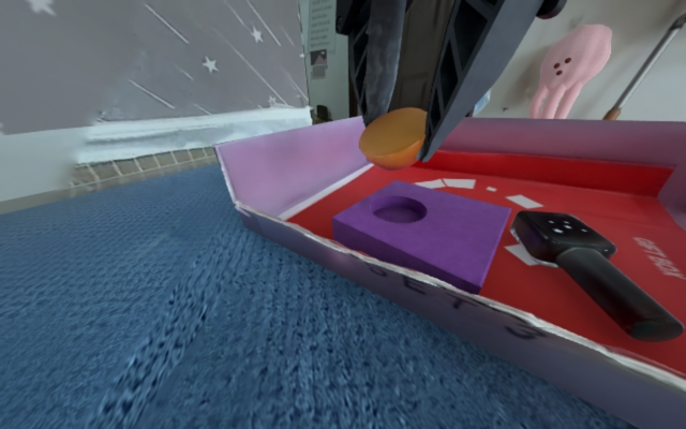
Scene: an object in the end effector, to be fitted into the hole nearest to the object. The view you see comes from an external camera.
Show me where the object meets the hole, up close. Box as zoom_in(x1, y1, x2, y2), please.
zoom_in(330, 110, 480, 260)
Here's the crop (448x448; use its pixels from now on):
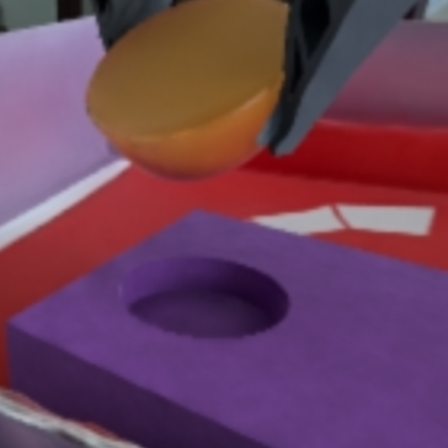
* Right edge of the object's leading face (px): (285, 113)
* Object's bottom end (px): (204, 128)
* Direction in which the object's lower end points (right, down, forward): [0.43, 0.54, 0.73]
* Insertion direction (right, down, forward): [0.04, 0.86, 0.51]
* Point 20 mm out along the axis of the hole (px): (211, 211)
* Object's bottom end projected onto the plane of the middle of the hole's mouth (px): (187, 289)

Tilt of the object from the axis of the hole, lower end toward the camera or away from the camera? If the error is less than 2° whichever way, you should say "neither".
Away

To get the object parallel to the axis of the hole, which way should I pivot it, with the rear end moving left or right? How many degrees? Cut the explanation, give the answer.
Right, 17°
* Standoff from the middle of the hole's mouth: 37.4 mm
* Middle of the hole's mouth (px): (201, 292)
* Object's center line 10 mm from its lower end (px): (192, 89)
